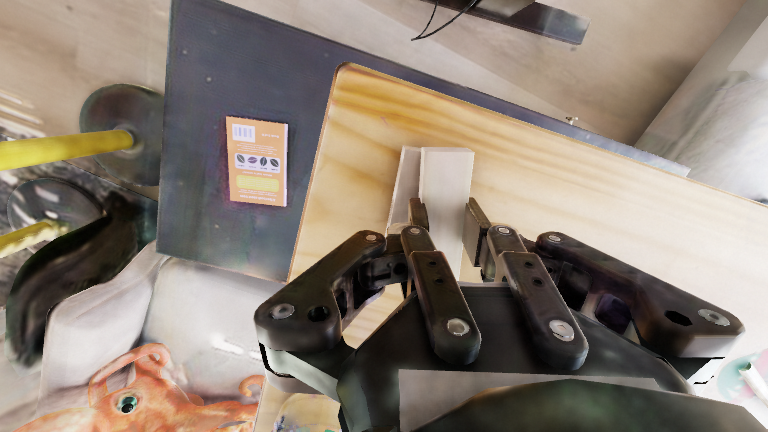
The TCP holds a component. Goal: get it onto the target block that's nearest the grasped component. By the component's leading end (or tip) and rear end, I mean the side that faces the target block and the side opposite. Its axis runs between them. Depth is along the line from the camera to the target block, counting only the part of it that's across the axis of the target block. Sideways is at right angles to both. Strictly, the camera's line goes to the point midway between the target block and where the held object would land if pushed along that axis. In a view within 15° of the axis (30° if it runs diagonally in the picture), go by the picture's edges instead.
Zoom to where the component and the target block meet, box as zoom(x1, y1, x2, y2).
zoom(340, 110, 580, 350)
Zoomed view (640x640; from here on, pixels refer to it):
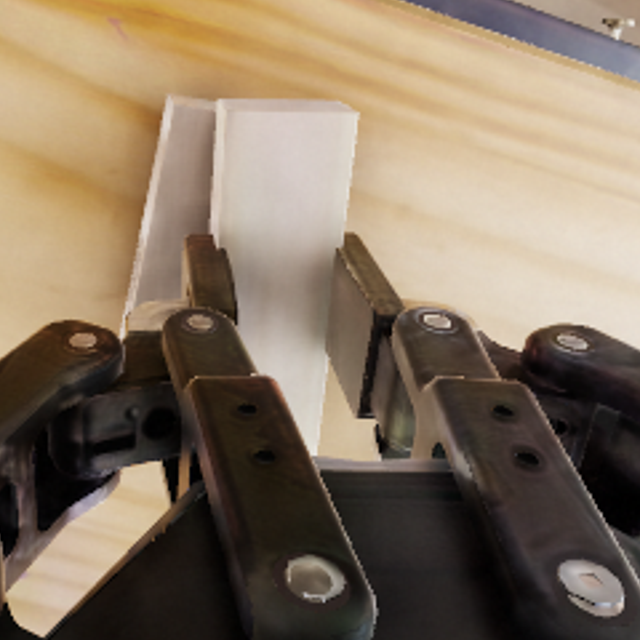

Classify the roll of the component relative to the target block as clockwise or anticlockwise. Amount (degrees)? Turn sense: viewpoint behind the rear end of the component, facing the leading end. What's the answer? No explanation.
anticlockwise, 9 degrees

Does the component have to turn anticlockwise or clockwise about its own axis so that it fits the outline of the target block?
clockwise

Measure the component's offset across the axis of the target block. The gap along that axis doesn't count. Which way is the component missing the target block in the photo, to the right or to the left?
It's missing it to the right.

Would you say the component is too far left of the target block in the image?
No
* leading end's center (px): (263, 274)
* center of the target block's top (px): (194, 284)
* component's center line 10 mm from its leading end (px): (270, 291)
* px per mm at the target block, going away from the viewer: 4.2
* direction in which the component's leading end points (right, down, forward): [0.01, -0.36, 0.93]
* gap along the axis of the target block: 1 mm
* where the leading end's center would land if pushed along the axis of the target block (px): (262, 272)
